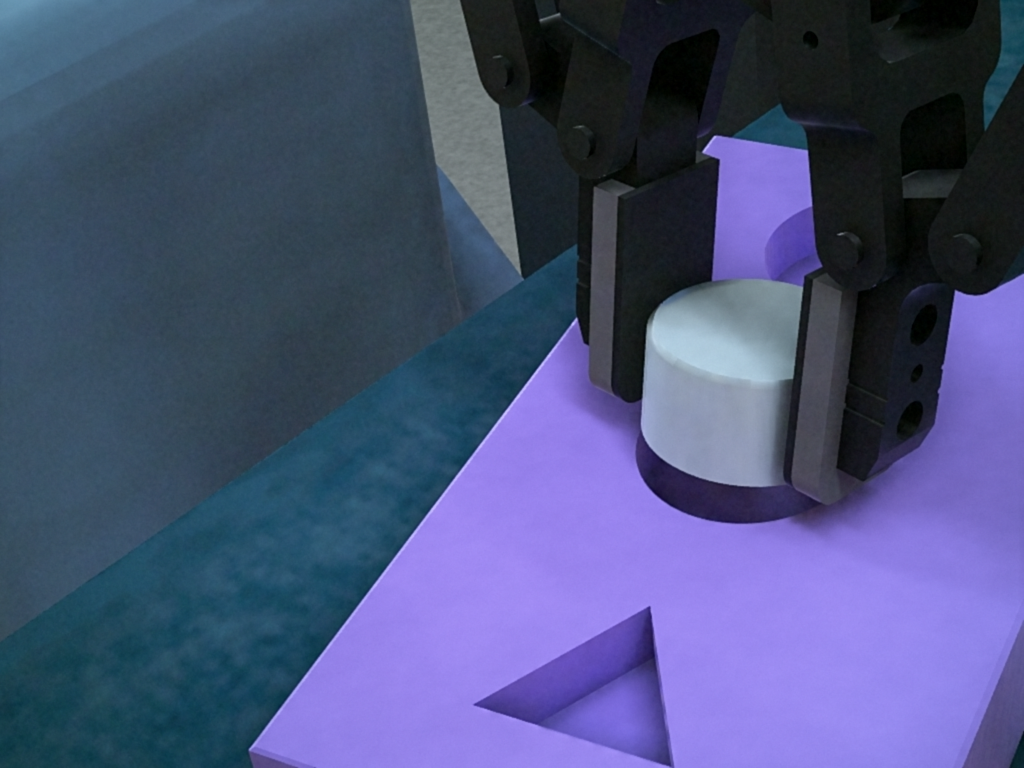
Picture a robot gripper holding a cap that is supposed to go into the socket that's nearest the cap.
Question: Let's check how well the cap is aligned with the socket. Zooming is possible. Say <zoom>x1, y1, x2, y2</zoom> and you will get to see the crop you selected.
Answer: <zoom>570, 250, 940, 620</zoom>
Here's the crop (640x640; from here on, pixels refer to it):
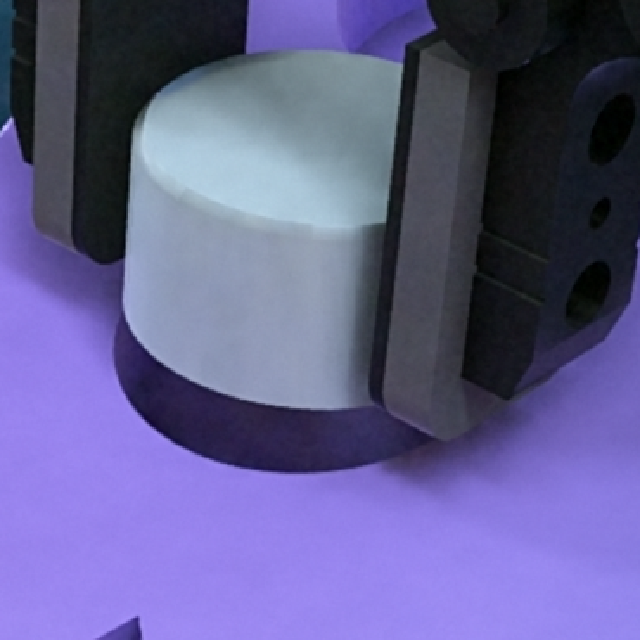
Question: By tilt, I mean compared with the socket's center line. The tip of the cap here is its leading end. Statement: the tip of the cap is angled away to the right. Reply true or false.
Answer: false
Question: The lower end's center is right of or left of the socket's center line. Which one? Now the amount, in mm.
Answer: 0.1 mm left
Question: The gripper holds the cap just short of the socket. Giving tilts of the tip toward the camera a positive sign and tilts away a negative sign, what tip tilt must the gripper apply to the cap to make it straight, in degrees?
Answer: -8°
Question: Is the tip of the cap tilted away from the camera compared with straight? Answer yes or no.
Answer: no
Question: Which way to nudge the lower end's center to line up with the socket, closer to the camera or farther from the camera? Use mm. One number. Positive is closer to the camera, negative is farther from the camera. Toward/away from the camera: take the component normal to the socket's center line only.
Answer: 0.0
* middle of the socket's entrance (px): [307, 337]
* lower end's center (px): [305, 306]
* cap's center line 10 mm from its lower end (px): [313, 212]
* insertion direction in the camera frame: [0.11, 0.78, 0.62]
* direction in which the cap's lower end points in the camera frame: [-0.02, 0.86, 0.51]
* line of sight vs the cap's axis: 58 degrees
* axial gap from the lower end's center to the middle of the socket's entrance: 3.8 mm
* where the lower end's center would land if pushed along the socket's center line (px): [306, 337]
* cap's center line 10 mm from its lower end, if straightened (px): [300, 221]
